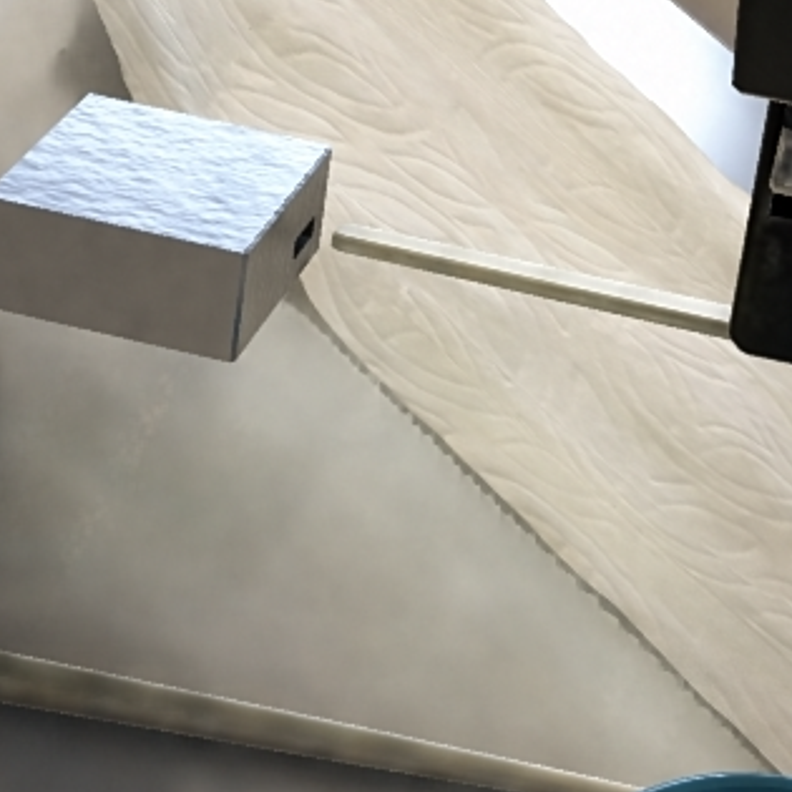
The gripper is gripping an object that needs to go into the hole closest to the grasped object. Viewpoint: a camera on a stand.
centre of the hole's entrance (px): [304, 237]
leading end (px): [335, 235]
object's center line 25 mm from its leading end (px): [506, 273]
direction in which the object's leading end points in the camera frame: [-0.96, -0.21, 0.17]
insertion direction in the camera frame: [-0.96, -0.21, 0.17]
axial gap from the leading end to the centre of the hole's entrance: 4 mm
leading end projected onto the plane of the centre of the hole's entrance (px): [310, 229]
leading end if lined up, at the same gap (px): [328, 243]
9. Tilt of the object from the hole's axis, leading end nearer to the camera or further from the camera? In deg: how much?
0°
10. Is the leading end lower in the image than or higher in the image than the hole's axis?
higher
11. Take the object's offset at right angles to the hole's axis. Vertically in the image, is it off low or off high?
High
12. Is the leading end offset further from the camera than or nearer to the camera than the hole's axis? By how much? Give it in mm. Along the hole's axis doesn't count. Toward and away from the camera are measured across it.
3 mm further
